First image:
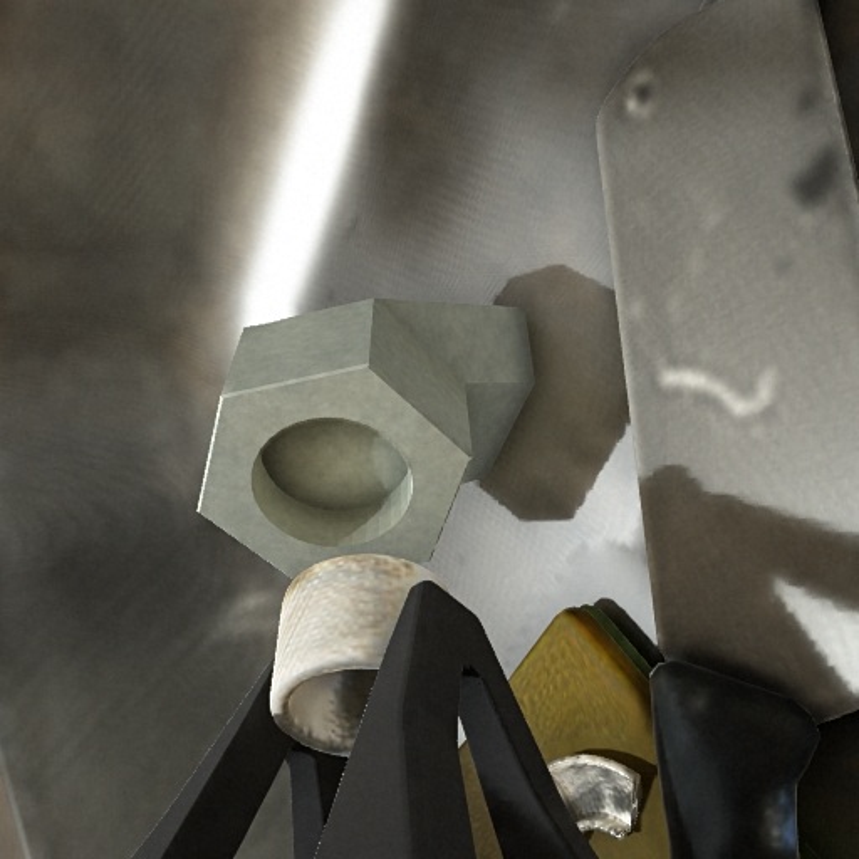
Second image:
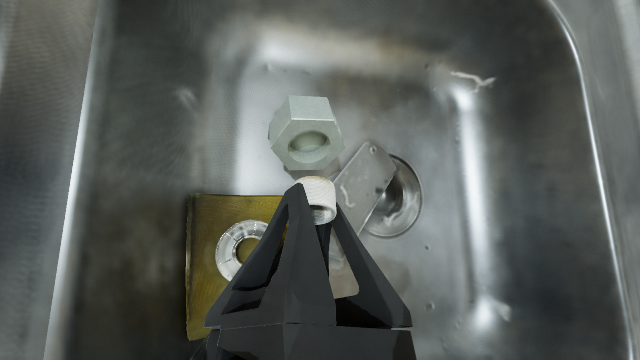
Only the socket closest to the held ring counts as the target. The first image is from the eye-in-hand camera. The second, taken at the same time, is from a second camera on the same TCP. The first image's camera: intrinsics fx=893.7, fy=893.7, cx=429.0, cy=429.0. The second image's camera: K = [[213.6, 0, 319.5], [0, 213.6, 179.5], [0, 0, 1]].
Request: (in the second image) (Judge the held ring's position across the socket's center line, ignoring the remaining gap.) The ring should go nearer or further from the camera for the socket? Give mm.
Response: Nearer, 8.5 mm.
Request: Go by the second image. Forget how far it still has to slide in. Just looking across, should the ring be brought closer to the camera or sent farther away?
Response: closer
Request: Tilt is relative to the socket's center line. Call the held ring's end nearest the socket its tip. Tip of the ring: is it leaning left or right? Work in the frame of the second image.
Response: Right.
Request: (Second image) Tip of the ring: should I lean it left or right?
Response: Left.
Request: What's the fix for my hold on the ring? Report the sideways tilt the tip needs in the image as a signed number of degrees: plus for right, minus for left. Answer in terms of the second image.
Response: -9°
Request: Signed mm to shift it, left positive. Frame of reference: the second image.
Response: -2.3 mm
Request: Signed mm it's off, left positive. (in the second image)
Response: 2.3 mm
